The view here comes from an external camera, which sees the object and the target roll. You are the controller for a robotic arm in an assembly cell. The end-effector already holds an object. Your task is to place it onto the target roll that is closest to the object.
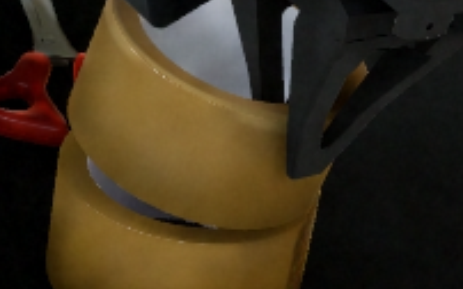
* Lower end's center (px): (193, 144)
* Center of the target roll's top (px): (189, 169)
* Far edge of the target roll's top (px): (200, 102)
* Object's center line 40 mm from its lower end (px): (232, 54)
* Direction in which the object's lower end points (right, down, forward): [-0.27, 0.72, 0.64]
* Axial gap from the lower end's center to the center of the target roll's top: 10.9 mm
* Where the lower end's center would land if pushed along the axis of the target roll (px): (188, 169)
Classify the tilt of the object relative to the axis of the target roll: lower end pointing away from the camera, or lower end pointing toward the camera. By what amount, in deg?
Away, 1 degree
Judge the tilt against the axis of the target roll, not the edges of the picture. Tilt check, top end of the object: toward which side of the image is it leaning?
Right
